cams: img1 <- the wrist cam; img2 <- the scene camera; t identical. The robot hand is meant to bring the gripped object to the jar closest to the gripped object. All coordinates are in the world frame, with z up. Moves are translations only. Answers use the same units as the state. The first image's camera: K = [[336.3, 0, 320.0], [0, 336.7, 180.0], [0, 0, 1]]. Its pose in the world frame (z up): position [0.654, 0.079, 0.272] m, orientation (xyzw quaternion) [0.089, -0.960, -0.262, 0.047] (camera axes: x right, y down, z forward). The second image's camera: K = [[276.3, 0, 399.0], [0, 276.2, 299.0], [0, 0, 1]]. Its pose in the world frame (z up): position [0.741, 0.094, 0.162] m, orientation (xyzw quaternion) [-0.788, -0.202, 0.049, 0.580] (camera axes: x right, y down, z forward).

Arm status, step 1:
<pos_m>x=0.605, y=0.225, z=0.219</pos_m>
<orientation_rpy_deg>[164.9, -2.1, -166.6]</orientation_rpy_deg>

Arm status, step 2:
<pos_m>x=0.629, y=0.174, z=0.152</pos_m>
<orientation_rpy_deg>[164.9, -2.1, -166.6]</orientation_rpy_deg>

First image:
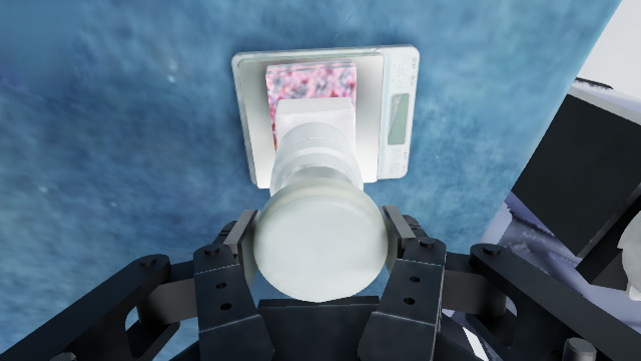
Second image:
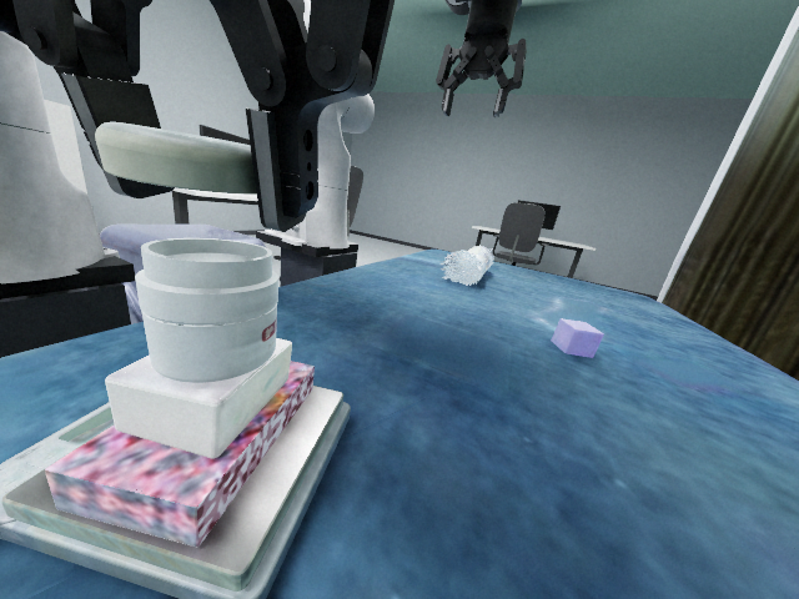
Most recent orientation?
[164.9, -2.1, -166.6]
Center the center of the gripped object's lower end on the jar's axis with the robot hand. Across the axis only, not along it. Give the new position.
x=0.629, y=0.174, z=0.152
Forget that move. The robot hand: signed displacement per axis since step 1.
x=0.024, y=-0.051, z=-0.067
